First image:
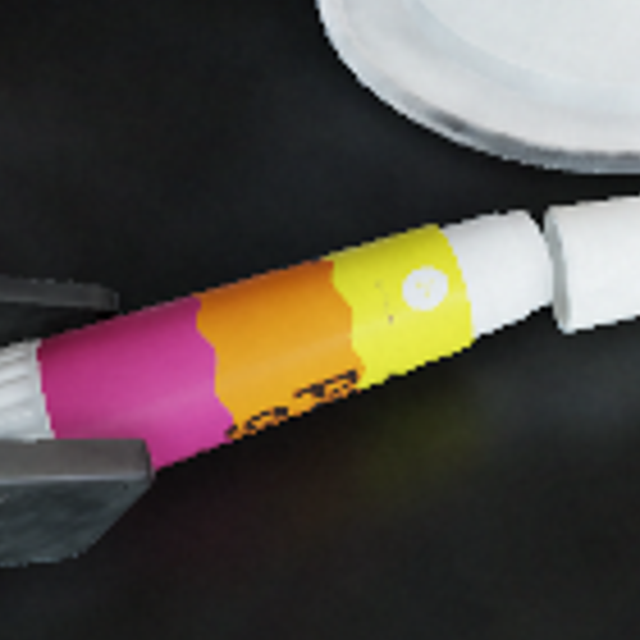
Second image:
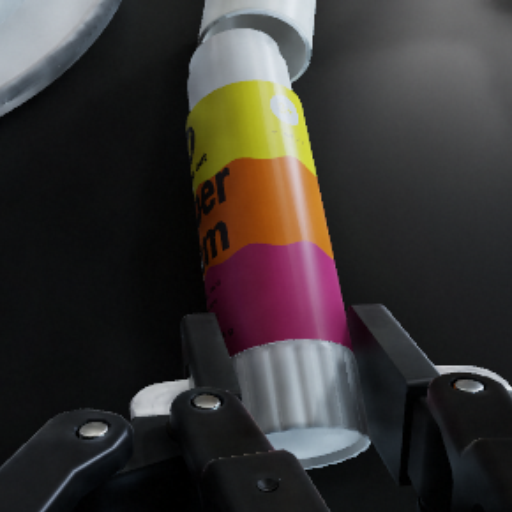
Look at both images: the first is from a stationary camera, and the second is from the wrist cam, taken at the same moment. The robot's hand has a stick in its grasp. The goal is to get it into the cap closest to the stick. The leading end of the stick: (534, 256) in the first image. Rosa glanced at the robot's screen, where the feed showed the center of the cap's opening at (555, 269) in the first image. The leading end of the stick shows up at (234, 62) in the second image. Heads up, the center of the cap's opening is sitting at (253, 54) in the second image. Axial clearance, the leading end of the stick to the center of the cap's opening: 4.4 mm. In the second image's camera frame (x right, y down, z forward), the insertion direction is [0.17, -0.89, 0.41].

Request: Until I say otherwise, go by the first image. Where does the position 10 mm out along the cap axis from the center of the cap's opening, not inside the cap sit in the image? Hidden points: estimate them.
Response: (513, 277)
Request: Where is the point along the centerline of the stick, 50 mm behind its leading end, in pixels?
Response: (305, 334)
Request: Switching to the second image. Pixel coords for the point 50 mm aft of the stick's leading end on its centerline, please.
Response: (259, 218)
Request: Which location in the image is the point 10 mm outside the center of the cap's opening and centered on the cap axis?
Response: (249, 82)
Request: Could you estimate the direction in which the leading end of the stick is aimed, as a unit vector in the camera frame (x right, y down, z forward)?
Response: [-0.06, -0.89, 0.46]
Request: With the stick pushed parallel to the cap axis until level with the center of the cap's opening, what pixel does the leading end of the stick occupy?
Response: (235, 50)
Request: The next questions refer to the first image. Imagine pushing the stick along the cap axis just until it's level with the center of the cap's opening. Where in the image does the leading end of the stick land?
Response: (552, 253)
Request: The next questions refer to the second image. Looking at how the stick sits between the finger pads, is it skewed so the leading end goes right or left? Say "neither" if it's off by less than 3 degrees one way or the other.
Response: neither
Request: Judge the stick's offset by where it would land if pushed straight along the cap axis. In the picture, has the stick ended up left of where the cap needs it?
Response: Yes
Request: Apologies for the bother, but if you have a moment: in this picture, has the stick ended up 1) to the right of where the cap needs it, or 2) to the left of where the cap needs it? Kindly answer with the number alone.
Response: 2
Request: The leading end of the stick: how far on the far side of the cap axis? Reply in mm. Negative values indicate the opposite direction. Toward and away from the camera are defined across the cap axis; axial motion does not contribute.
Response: -0.8
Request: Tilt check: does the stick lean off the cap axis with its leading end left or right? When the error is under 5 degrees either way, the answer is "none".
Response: left
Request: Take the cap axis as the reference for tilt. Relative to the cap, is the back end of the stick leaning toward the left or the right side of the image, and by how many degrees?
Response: Toward the right side, 13 degrees
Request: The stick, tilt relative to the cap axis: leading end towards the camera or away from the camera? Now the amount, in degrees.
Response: away, 2 degrees
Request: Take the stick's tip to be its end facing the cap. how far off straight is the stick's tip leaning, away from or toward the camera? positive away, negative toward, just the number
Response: +2°
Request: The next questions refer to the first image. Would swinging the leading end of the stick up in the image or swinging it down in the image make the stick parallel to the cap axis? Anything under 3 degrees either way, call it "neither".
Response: down
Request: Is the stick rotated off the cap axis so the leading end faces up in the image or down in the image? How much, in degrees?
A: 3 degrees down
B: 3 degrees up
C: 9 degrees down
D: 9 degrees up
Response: D
